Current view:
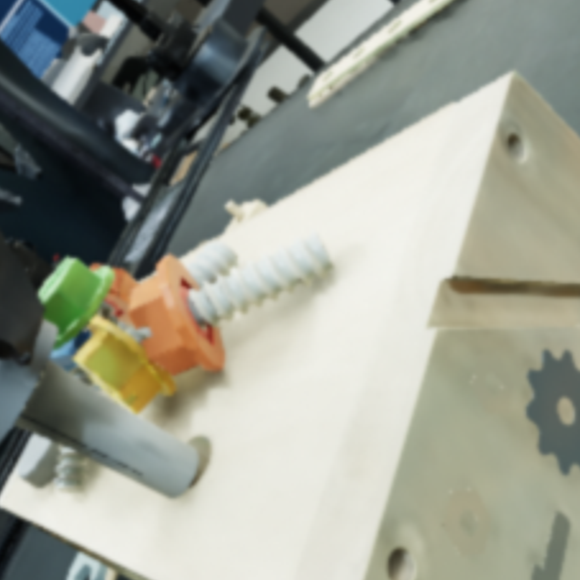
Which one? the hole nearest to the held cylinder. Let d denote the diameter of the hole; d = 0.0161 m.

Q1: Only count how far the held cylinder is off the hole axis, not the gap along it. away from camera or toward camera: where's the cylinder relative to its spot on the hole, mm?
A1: toward camera, 2.7 mm
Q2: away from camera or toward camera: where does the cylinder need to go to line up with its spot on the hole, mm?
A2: away from camera, 2.7 mm
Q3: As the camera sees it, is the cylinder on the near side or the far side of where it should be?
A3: the near side
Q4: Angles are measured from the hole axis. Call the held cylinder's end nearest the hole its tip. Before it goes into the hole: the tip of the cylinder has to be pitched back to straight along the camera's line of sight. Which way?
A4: Away from the lens
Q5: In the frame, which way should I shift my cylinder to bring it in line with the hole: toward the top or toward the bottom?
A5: top
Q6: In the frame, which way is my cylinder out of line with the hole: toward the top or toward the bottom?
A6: bottom
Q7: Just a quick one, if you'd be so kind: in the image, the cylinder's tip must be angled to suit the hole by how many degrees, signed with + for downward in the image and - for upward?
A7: +3.4°
